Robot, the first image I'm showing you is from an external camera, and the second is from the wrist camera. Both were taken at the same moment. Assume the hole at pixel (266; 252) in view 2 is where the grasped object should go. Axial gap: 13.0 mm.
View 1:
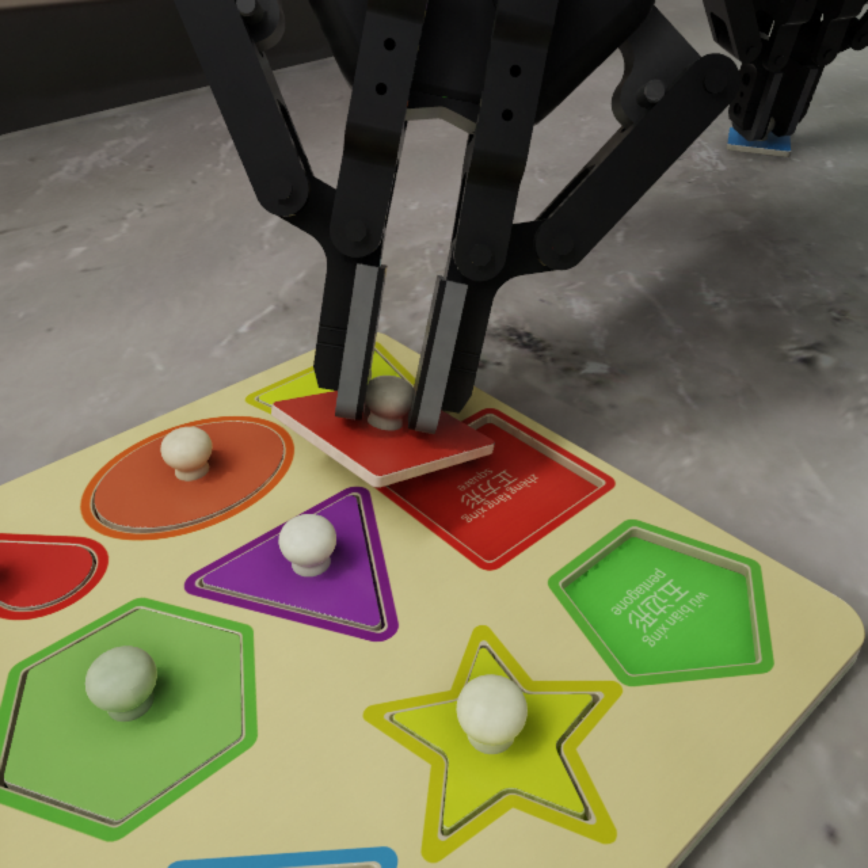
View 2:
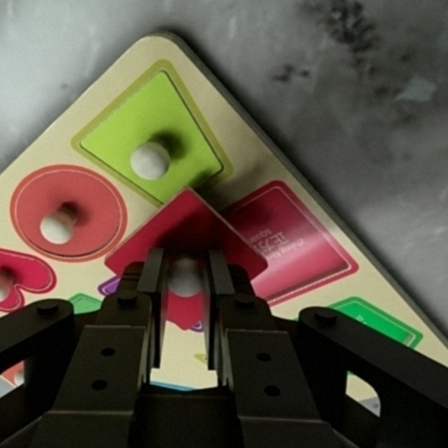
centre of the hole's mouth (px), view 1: (489, 479)
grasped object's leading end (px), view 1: (382, 433)
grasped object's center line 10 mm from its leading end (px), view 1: (389, 399)
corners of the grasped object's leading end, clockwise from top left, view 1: (268, 413), (388, 390), (494, 453), (375, 489)
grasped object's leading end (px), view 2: (185, 259)
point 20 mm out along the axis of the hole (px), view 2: (262, 293)
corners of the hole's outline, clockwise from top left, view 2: (186, 238), (277, 185), (351, 267), (256, 307)
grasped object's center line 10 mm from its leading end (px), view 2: (185, 275)
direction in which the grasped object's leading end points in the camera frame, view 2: [0.03, -0.35, 0.94]
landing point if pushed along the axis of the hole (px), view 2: (192, 235)
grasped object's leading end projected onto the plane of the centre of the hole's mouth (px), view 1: (385, 472)
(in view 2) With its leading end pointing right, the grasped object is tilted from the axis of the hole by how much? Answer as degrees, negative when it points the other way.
-10
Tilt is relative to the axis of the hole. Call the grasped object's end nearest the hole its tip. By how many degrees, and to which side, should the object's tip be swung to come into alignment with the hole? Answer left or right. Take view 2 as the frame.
10 degrees, right
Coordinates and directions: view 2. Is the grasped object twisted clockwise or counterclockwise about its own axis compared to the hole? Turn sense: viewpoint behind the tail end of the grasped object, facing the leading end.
counterclockwise
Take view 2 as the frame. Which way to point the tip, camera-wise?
Toward the camera.
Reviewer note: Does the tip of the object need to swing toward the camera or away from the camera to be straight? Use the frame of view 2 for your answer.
The tip needs to swing 13° toward the camera.
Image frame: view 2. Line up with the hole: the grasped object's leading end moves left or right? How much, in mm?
right, 28.1 mm
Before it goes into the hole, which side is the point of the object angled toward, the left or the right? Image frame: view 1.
It's angled toward the left.
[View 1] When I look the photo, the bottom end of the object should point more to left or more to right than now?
right
